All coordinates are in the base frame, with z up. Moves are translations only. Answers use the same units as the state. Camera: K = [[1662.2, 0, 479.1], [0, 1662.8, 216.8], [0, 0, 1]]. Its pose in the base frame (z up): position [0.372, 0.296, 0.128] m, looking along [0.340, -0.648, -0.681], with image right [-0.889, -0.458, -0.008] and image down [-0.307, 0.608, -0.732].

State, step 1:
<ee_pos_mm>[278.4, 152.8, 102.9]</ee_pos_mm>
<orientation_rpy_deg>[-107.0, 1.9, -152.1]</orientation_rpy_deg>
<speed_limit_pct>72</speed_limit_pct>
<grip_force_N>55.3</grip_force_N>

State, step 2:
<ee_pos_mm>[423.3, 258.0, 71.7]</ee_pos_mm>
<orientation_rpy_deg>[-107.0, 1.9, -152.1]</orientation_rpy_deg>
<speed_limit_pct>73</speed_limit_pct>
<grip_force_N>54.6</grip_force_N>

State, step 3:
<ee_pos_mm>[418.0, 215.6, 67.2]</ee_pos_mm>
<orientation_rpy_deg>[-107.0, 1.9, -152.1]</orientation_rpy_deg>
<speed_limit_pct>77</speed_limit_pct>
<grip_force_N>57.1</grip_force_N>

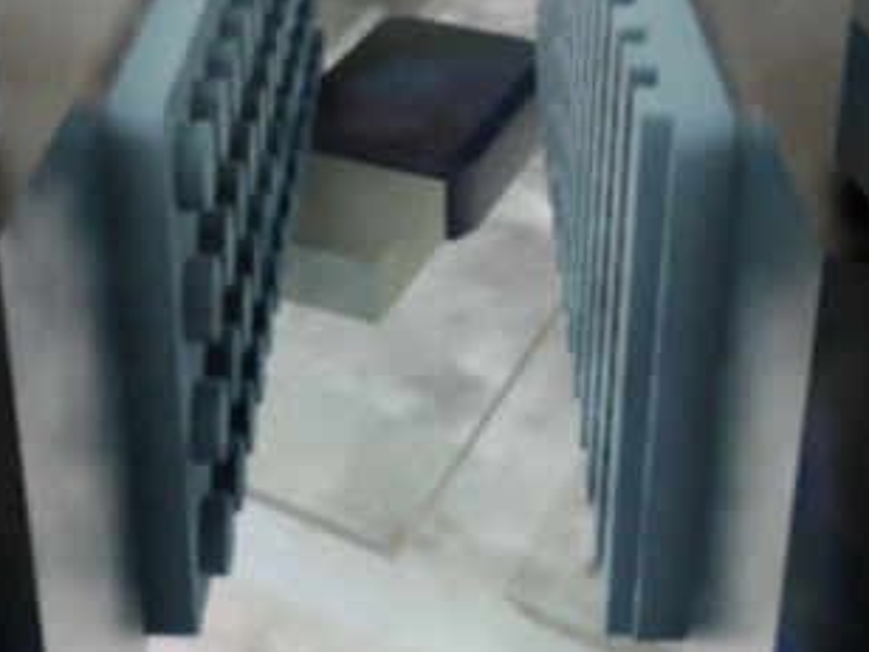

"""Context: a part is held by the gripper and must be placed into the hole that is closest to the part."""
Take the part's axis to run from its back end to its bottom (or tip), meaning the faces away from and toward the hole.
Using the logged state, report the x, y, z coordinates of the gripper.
[418.0, 215.6, 67.2]
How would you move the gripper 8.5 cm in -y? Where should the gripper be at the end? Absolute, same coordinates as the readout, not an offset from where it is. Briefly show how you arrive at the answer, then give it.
Now at [418.0, 215.6, 67.2]
Move by [0.0, -85.0, 0.0]
x: 418.0 + 0.0 = 418.0
y: 215.6 - 85.0 = 130.6
z: 67.2 + 0.0 = 67.2
=> [418.0, 130.6, 67.2]
